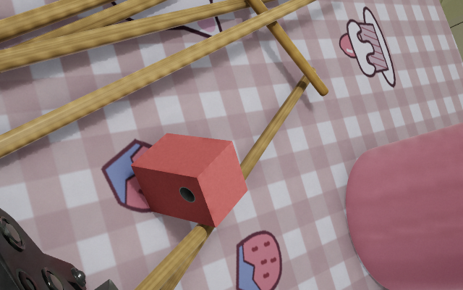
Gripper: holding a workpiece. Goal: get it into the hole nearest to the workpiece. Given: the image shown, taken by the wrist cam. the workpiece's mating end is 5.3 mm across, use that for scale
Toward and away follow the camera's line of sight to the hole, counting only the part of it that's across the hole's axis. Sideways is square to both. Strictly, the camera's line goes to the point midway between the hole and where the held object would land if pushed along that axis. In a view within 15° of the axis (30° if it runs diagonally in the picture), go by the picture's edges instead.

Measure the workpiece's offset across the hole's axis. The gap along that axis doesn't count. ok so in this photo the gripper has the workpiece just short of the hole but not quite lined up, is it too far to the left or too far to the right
too far to the right
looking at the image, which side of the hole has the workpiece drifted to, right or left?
right
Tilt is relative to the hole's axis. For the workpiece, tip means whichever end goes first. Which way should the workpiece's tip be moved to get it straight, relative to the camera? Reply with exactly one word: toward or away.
toward
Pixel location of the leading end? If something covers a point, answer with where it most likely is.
[201, 231]
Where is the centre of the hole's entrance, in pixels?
[187, 194]
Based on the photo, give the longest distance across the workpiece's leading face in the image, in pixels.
15 px
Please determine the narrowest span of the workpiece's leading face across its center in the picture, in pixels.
10 px
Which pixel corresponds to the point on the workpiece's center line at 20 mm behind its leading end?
[168, 266]
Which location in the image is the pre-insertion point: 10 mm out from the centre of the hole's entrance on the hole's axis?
[170, 212]
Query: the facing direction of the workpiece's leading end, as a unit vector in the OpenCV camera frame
[0.48, -0.43, 0.77]
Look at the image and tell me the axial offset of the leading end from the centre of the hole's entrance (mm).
9.0 mm
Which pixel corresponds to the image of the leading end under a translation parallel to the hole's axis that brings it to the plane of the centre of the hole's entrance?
[216, 214]
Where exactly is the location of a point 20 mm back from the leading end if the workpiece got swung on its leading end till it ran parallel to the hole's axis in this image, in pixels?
[165, 272]
